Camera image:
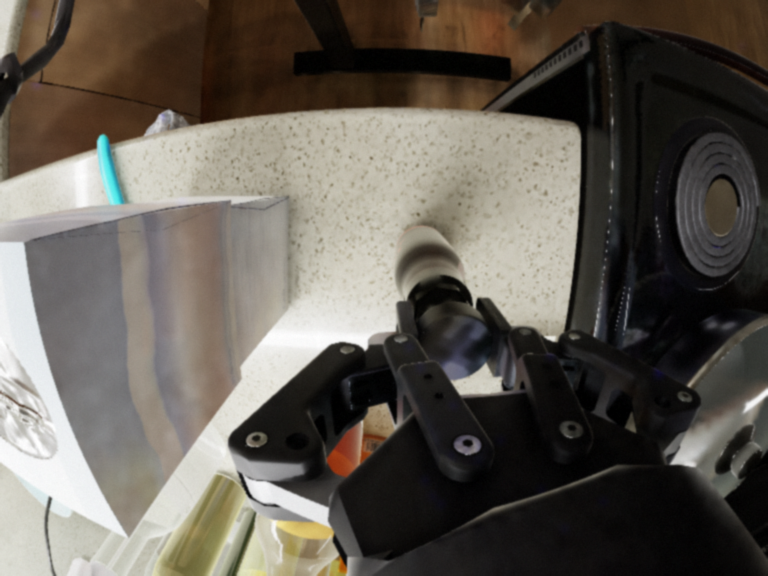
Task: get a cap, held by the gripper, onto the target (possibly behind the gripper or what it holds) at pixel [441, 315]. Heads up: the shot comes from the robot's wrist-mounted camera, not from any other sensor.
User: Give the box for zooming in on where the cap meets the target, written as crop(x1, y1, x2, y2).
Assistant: crop(360, 260, 520, 420)
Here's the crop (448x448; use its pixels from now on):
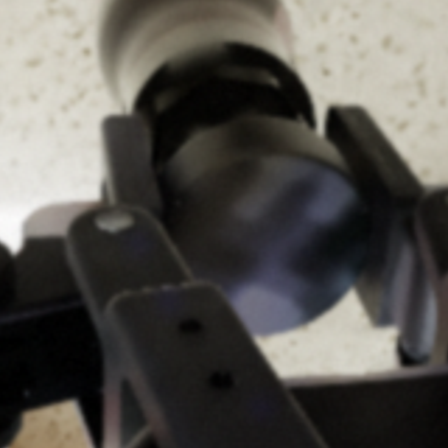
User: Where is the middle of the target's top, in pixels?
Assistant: (229, 154)
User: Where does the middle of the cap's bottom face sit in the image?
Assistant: (250, 208)
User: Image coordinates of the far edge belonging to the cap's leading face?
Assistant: (274, 287)
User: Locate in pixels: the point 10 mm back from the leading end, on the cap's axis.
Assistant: (263, 243)
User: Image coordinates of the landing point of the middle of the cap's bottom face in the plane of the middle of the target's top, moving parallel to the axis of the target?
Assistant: (243, 186)
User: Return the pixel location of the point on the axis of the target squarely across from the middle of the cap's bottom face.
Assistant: (235, 175)
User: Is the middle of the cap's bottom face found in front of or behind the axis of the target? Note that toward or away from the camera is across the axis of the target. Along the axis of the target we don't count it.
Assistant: Behind
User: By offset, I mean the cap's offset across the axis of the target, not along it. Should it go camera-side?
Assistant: Yes.
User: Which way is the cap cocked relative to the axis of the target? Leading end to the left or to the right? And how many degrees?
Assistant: Left, 1°
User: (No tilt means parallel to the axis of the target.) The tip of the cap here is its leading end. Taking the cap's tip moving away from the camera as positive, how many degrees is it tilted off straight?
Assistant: -9°
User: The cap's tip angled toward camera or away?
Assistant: toward
